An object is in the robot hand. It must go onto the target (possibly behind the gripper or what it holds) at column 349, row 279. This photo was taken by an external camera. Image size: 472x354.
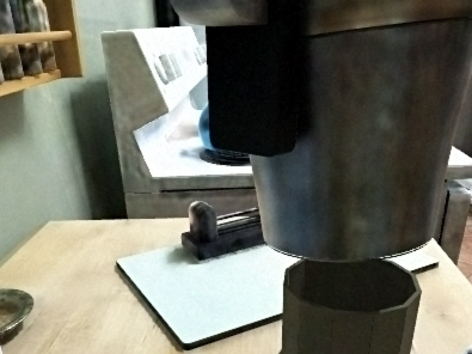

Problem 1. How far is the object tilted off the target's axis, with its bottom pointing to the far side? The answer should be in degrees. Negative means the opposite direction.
-4
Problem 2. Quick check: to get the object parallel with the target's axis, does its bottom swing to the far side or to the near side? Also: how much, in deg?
4° to the far side
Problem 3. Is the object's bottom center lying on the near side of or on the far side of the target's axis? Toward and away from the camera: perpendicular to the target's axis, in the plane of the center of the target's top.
near side
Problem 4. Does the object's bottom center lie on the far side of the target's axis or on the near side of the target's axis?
near side
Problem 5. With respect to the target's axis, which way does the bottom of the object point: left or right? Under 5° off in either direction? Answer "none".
none
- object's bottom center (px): (344, 232)
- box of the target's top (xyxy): [283, 252, 420, 314]
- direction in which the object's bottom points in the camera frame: [0.11, 0.91, 0.40]
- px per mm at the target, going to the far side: 1.4
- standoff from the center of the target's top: 18 mm
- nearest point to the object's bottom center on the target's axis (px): (354, 227)
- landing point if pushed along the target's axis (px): (339, 286)
